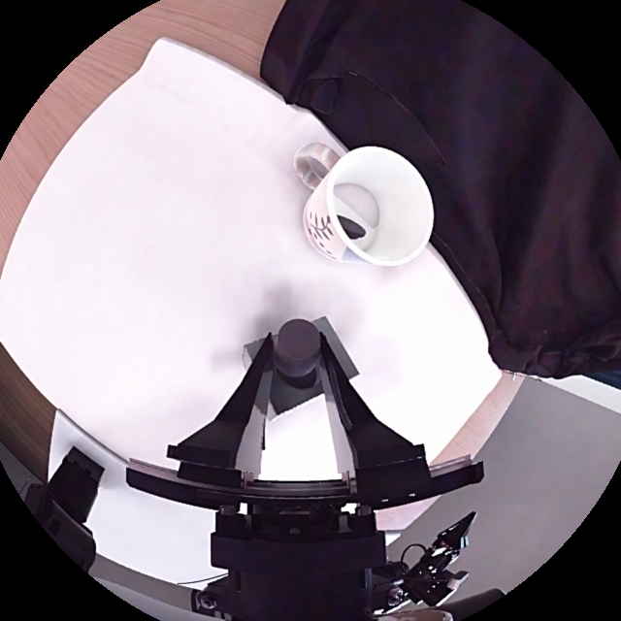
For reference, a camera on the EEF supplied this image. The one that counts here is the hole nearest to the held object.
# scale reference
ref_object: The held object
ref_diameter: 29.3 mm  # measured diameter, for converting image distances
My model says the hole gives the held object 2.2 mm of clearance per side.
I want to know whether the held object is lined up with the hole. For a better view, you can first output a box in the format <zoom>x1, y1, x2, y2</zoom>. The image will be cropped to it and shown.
<zoom>240, 310, 350, 420</zoom>
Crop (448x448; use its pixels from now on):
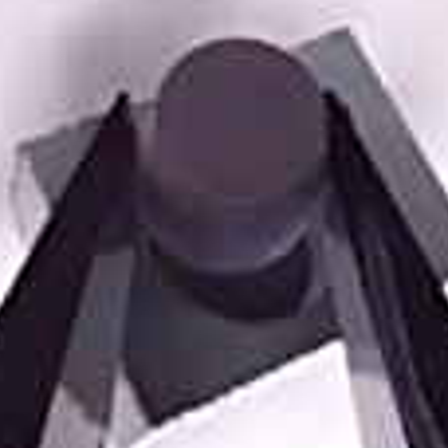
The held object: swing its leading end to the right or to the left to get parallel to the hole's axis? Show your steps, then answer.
Leading end at (225, 180)
30 mm back along its center line: (238, 128)
If it were straight, that would be at (273, 96)
The difference has a component of 33.4 px to the left
At about 7.65 px/mm, that's 33.4 / 7.65 = 4.4 mm
Its tail end leans asin(4.4 / 30) = 8° that way, so its leading end points to the right
=> Left
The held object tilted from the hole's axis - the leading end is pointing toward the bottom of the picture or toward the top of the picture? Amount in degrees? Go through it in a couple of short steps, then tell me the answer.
Leading end at (225, 180)
30 mm back along its center line: (238, 128)
If it were straight, that would be at (273, 96)
The difference has a component of 33.9 px toward the bottom of the picture
At about 6.99 px/mm, that's 33.9 / 6.99 = 4.8 mm
Its tail end leans asin(4.8 / 30) = 9° that way, so its leading end points toward the top of the picture
=> Up, 9°
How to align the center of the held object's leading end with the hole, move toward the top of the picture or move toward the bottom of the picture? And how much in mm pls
Down, 3.6 mm
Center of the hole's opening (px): (248, 221)
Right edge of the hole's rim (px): (347, 229)
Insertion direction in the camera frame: [-0.26, 0.52, 0.81]
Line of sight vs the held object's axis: 13°
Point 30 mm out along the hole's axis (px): (298, 148)
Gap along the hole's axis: 7.3 mm
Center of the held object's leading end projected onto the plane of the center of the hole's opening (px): (215, 196)
